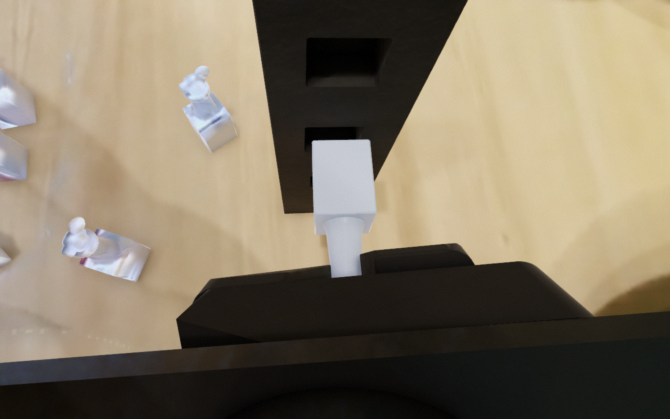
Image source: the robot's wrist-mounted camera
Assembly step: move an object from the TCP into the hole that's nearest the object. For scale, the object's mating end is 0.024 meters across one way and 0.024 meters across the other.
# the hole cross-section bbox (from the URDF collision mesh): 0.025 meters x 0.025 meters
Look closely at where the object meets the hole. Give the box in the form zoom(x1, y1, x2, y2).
zoom(220, 70, 460, 310)
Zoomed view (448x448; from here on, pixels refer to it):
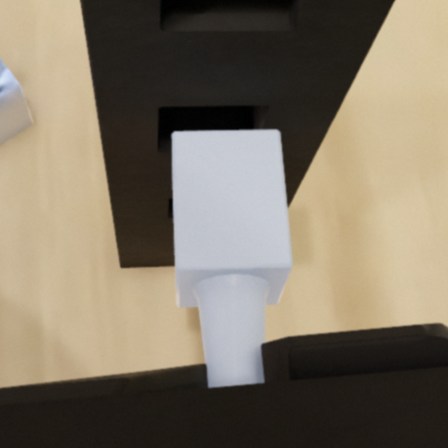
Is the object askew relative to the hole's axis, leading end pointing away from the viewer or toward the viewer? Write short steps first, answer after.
Leading end at (223, 156)
50 mm back along its center line: (235, 365)
If it were straight, that would be at (236, 370)
The difference has a component of 3.9 px toward the viewer
At about 0.6 px/mm, that's 3.9 / 0.6 = 6.5 mm
Its back end leans asin(6.5 / 50) = 7° that way, so its leading end points away from the viewer
Final answer: Away
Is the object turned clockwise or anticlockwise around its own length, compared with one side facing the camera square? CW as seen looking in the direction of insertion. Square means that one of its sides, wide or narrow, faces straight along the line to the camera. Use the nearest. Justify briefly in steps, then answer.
Across its leading end, its midline runs from (171, 157) to (274, 155)
Square to the camera, that would run from (172, 159) to (274, 153)
So it's rolled about 5° clockwise
Final answer: Clockwise
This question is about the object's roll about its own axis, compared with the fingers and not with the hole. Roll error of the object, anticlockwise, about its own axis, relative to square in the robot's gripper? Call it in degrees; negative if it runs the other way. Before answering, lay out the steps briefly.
Across its leading end, its midline runs from (171, 157) to (274, 155)
Square in the fingers, that would run from (172, 161) to (274, 152)
So it's rolled about 8° clockwise
Final answer: -8
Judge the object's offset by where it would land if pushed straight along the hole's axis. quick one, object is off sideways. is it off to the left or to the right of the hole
to the right
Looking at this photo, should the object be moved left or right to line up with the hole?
It should be moved left.
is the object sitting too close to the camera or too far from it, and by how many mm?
too close to the camera, 1.7 mm
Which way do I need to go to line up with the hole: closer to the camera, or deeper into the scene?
Deeper into the scene.
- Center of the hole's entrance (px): (210, 130)
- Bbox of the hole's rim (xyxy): [157, 105, 269, 152]
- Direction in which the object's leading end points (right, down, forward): [-0.05, -0.92, 0.39]
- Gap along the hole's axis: 7.7 mm
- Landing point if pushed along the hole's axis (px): (221, 126)
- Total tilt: 7°
